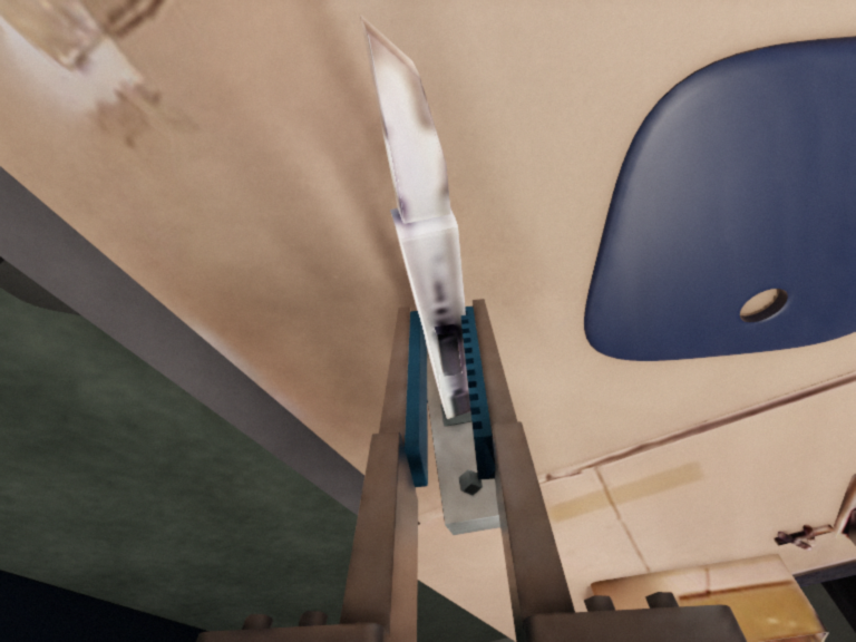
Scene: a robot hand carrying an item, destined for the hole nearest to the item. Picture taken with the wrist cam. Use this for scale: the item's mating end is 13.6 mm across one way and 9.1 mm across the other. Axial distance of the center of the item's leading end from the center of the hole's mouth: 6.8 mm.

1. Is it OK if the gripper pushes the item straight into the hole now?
No. Twist the item 8.6° clockwise, as seen from its rear end. Then slide it straight in.
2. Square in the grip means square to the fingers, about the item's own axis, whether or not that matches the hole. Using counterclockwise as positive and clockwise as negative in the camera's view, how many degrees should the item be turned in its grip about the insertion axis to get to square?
-13.4°
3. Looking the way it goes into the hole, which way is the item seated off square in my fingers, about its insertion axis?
Counterclockwise
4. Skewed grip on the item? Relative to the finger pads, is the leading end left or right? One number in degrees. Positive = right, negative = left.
-0.2
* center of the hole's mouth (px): (458, 412)
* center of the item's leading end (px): (458, 406)
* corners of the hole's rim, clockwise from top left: (440, 404), (472, 399), (476, 421), (443, 426)
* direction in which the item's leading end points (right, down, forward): [0.11, 0.50, 0.86]
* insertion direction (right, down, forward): [0.13, 0.51, 0.85]
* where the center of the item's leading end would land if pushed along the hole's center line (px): (459, 411)
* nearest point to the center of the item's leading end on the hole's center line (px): (457, 407)
